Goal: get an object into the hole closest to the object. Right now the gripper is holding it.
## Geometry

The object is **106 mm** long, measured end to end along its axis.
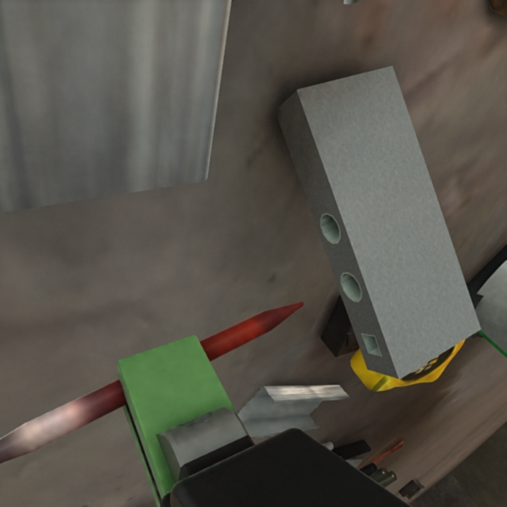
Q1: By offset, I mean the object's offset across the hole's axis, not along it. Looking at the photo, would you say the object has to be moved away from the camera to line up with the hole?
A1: No

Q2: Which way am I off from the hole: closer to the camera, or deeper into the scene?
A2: Deeper into the scene.

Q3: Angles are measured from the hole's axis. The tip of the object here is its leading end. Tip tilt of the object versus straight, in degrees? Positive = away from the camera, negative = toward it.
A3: +12°

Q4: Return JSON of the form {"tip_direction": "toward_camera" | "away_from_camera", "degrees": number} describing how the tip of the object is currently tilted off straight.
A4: {"tip_direction": "away_from_camera", "degrees": 12}

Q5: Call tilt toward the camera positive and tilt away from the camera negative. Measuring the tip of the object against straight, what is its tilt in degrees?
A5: -12°

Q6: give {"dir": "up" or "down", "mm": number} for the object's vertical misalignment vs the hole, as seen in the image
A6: {"dir": "up", "mm": 2.3}
